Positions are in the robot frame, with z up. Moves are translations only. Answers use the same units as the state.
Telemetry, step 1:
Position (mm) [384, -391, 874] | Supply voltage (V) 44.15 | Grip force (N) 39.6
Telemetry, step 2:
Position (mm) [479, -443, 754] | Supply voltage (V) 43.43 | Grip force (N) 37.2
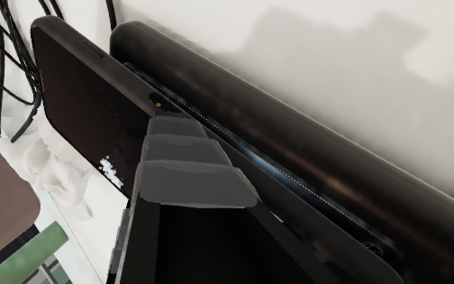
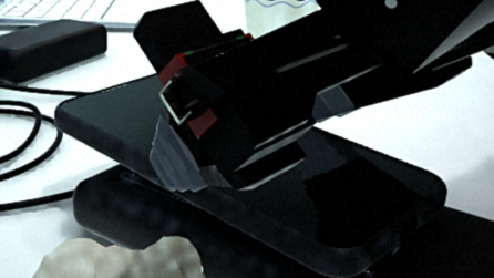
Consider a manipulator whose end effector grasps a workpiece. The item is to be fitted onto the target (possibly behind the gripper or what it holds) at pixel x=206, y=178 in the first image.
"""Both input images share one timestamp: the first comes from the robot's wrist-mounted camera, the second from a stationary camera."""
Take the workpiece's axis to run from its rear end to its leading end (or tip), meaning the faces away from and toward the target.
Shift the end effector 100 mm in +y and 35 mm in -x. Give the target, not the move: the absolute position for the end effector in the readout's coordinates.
[444, -343, 754]

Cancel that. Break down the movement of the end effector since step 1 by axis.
[95, -52, -120]

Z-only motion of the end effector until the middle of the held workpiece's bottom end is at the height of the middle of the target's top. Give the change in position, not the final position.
[0, 0, -7]
